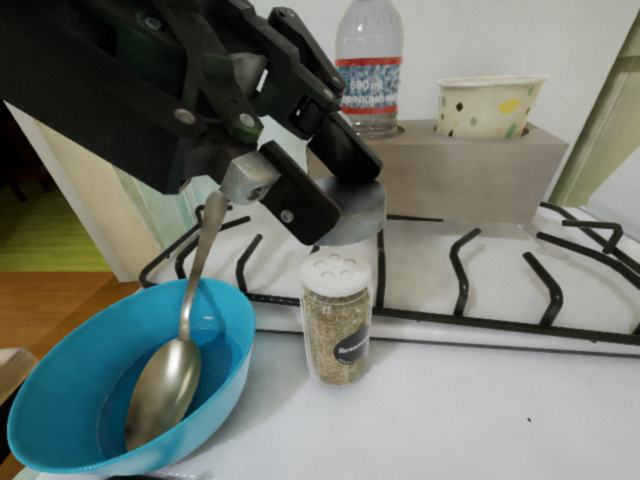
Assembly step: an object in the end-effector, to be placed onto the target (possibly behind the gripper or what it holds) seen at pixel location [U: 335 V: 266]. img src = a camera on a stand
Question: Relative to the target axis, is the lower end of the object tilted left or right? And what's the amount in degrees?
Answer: 5 deg right
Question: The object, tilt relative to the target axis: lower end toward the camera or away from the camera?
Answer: away
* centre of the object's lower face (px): [338, 219]
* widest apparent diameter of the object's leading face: 93 px
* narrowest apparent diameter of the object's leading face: 48 px
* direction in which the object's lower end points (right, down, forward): [0.13, 0.81, 0.57]
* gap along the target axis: 29.3 mm
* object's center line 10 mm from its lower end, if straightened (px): [338, 200]
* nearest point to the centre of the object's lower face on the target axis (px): [335, 219]
